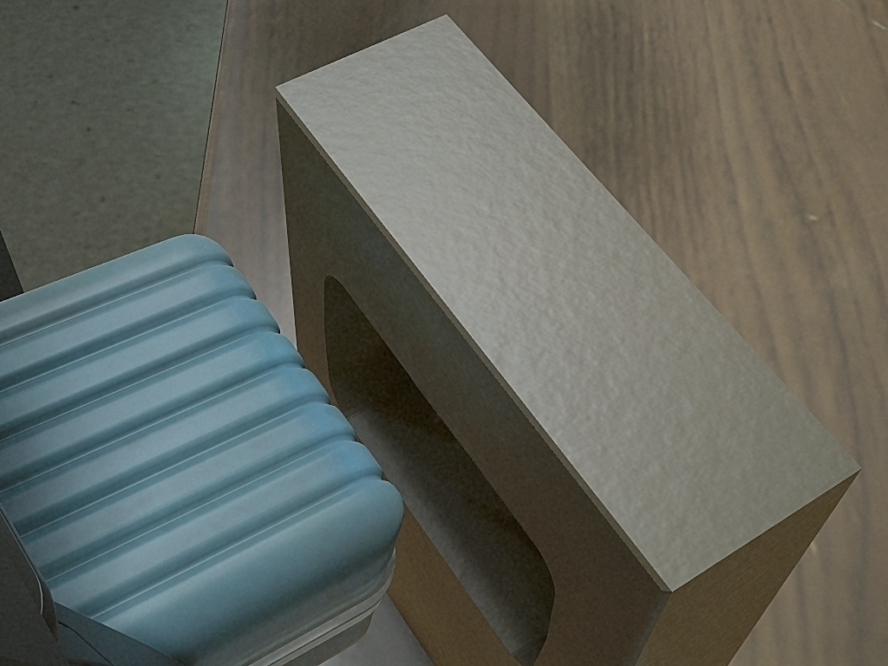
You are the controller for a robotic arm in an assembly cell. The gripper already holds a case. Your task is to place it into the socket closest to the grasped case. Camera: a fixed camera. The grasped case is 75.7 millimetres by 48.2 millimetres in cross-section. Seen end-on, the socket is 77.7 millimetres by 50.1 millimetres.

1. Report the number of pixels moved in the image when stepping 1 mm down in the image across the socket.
5.2

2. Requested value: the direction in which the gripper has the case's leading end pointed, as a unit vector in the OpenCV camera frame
[0.81, -0.37, 0.46]

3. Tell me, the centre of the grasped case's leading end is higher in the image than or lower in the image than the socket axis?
higher

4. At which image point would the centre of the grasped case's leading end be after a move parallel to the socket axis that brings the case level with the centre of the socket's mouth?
[378, 383]

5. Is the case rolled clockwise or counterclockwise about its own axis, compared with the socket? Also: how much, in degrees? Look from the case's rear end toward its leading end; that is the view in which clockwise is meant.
clockwise, 1°

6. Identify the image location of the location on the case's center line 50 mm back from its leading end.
[54, 540]

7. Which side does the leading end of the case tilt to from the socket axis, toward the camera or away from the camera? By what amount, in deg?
away, 8°

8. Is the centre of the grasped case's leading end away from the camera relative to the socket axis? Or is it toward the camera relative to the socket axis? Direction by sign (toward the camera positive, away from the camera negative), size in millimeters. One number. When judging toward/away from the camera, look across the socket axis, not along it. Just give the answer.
-0.6

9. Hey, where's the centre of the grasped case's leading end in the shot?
[305, 422]

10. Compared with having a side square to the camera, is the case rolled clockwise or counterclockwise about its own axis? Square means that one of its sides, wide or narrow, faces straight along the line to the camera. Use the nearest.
counterclockwise

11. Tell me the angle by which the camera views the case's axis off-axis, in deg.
70°

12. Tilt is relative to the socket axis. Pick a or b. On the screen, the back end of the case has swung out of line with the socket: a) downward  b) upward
b

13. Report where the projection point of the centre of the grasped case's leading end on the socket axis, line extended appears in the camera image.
[356, 513]

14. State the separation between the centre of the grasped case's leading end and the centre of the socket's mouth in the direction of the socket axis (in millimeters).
16.0 mm

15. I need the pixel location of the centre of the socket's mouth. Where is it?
[427, 473]
